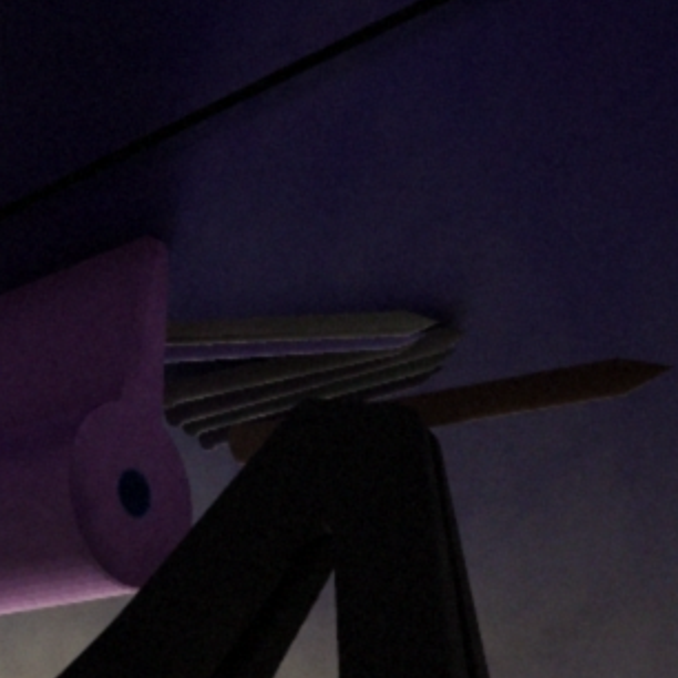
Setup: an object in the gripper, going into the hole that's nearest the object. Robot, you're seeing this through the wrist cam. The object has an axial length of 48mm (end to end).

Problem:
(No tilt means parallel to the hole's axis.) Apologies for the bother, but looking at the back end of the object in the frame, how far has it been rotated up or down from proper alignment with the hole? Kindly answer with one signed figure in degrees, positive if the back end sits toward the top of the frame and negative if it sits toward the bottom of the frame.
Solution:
-4°

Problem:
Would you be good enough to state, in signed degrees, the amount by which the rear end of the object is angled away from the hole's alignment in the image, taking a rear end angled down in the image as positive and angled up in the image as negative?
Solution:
+4°

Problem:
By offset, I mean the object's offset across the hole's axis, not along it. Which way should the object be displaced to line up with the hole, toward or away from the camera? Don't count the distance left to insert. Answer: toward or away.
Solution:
toward

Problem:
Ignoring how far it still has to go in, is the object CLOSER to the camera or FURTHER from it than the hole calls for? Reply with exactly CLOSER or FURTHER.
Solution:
FURTHER

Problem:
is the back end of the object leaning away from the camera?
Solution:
yes

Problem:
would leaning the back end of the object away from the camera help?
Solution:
no

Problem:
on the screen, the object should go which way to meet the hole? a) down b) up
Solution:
a

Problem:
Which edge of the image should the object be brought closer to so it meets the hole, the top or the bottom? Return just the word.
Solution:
bottom
